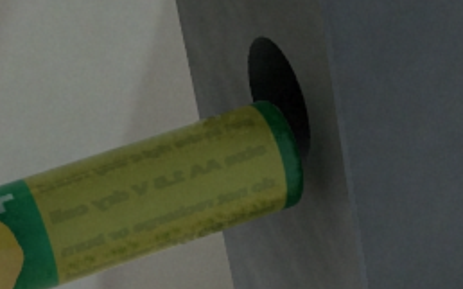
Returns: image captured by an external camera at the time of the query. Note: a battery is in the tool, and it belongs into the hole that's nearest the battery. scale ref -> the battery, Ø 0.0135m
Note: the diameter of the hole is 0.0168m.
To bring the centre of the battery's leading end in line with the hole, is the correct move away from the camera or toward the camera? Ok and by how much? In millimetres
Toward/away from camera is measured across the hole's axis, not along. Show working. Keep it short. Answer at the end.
Leading end at x=285, y=150, hole at x=277, y=102
Gap along the axis ≈ 2.0 mm
Pushed straight in, it lands at x=300, y=145
Its miss has a component of 8.1 px toward the camera
Scale that way ≈ 2.98 px/mm
Offset = 8.1 / 2.98 = 2.7 mm
=> away, 2.7 mm

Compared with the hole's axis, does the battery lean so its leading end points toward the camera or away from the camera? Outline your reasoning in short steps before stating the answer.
If it were straight, the battery would be seen about 69° from end-on
It's seen about 71° from end-on
Its tail end leans 71 - 69 = 2° away from the camera, so its leading end points toward the camera
=> toward

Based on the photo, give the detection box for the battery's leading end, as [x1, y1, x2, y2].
[262, 97, 310, 202]

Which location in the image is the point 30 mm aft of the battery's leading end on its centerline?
x=57, y=226

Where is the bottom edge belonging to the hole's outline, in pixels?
x=298, y=167

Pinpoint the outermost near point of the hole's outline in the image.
x=302, y=92

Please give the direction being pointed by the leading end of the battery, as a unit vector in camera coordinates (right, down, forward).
[0.93, -0.33, 0.17]

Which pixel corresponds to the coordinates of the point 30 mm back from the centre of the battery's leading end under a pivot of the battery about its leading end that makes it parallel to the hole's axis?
x=59, y=229
